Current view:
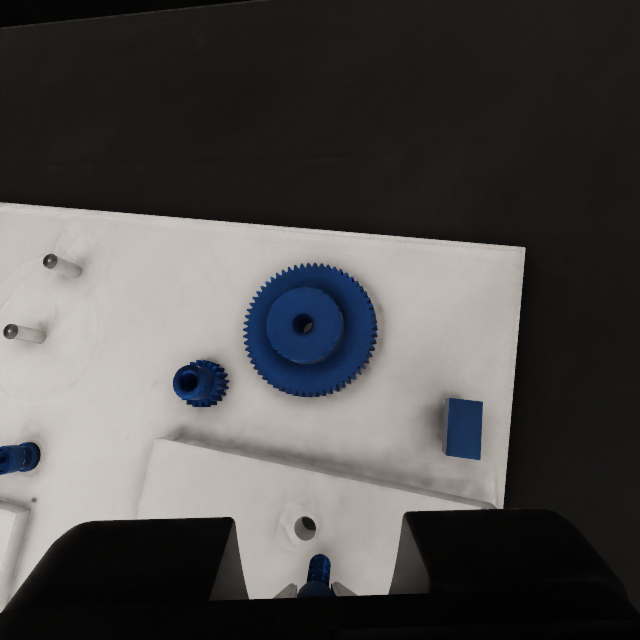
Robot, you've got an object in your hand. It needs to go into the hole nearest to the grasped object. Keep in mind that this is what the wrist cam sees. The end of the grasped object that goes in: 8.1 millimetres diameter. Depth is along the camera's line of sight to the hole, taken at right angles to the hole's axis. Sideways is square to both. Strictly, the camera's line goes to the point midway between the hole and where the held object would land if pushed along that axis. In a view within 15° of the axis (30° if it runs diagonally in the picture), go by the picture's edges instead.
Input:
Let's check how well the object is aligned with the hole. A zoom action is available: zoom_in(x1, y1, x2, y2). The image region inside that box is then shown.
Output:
zoom_in(270, 490, 410, 630)
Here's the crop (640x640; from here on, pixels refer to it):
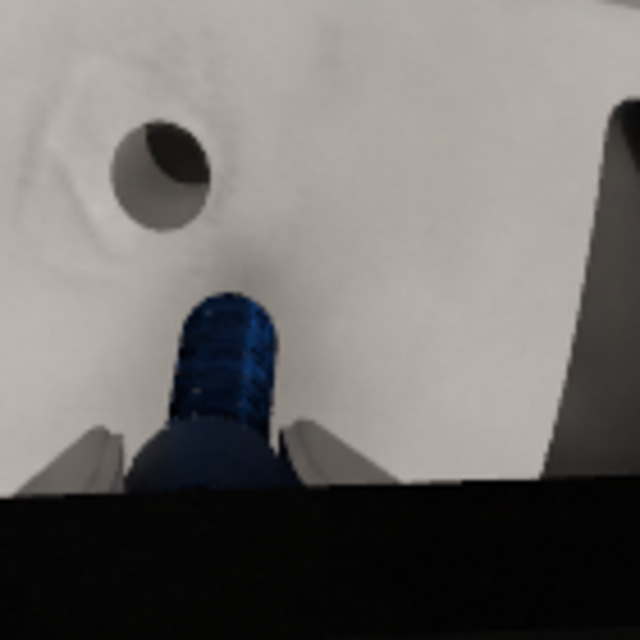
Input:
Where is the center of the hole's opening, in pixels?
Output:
(160, 176)
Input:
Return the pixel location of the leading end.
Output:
(229, 336)
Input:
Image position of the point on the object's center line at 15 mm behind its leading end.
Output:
(215, 452)
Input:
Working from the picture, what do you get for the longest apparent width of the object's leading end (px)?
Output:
98 px
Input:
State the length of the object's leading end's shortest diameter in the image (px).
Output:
93 px
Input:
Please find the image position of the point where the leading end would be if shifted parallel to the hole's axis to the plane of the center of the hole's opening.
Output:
(239, 317)
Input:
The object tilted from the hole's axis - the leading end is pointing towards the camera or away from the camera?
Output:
towards
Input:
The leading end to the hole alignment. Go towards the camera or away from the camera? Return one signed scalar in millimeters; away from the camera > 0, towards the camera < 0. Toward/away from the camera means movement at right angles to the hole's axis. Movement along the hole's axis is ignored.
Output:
-5
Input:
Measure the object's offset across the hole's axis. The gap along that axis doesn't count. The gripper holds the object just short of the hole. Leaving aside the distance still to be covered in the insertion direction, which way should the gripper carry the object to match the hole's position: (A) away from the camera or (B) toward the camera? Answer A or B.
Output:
B
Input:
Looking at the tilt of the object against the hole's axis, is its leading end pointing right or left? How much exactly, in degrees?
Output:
left, 11°
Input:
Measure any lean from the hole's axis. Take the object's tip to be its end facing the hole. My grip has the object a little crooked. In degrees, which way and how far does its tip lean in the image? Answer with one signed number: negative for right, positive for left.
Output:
11°
